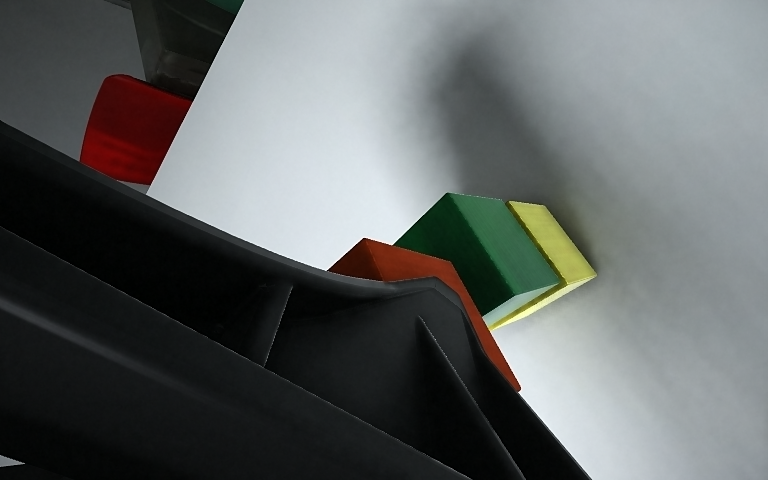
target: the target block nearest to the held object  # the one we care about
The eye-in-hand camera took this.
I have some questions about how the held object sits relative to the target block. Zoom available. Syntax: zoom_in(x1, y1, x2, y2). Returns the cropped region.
zoom_in(290, 50, 720, 480)
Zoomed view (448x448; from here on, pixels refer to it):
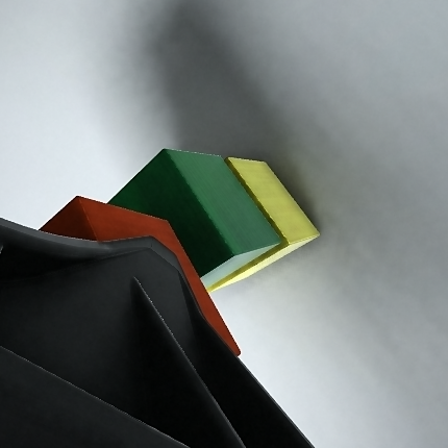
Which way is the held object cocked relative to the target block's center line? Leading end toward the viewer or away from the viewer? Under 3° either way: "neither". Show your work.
If it were straight, the held object would be seen about 40° from end-on
It's seen about 32° from end-on
Its rear end leans 40 - 32 = 8° toward the viewer, so its leading end points away from the viewer
Answer: away
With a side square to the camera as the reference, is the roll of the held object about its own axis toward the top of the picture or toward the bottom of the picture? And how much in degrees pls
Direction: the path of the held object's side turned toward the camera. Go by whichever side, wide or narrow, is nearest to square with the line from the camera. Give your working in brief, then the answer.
Across its leading end, its midline runs from (119, 255) to (179, 385)
Square to the camera, that would run from (139, 246) to (155, 390)
So it's rolled about 22° toward the top of the picture
Answer: 22° up
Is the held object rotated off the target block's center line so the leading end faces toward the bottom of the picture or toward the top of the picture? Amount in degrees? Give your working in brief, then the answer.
Leading end at (146, 314)
10 mm back along its center line: (131, 316)
If it were straight, that would be at (129, 321)
The difference has a component of 5.1 px toward the top of the picture
At about 3.05 px/mm, that's 5.1 / 3.05 = 1.7 mm
Its rear end leans asin(1.7 / 10) = 10° that way, so its leading end points toward the bottom of the picture
Answer: 10° down
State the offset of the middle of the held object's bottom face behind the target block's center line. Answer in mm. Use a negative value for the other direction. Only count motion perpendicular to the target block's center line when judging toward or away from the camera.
-0.4
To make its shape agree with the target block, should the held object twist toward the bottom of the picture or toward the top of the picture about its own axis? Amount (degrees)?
1° down
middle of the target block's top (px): (152, 233)
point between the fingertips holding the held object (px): (99, 289)
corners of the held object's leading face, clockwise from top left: (77, 286), (167, 219), (243, 353), (125, 412)
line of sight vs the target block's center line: 36°
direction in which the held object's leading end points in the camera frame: [0.63, 0.18, 0.76]
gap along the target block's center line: 17.9 mm
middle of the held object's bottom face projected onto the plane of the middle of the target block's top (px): (173, 304)
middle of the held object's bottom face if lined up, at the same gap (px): (125, 236)
